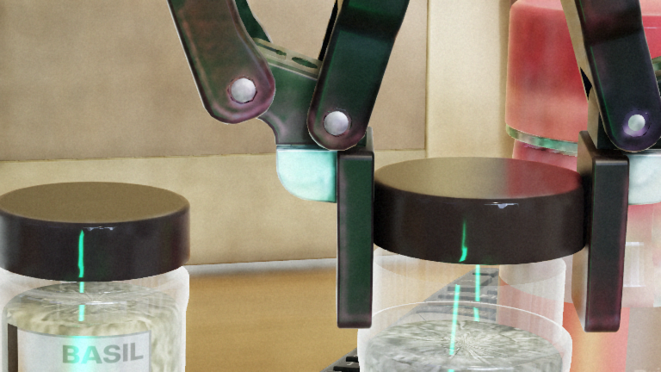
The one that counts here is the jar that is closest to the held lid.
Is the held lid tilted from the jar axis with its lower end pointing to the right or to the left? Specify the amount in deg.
right, 1.2 deg
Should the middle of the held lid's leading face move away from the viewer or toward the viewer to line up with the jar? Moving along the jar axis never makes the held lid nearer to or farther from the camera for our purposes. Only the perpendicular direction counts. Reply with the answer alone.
toward
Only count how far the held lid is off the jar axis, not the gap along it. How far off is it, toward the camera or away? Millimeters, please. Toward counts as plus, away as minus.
-1.4 mm
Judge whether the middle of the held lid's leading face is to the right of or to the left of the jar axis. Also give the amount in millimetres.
right, 1.6 mm
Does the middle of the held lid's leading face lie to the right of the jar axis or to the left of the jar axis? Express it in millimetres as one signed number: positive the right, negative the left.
+1.6
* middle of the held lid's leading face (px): (477, 237)
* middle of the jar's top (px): (465, 327)
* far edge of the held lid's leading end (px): (478, 213)
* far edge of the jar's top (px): (466, 298)
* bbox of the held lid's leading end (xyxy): [368, 213, 587, 265]
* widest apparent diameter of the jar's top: 211 px
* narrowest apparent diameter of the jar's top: 61 px
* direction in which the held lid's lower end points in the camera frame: [-0.01, 0.98, 0.21]
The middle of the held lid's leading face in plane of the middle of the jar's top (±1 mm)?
no
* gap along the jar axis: 18.9 mm
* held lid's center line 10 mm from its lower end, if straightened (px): (479, 190)
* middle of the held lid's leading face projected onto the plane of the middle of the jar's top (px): (472, 326)
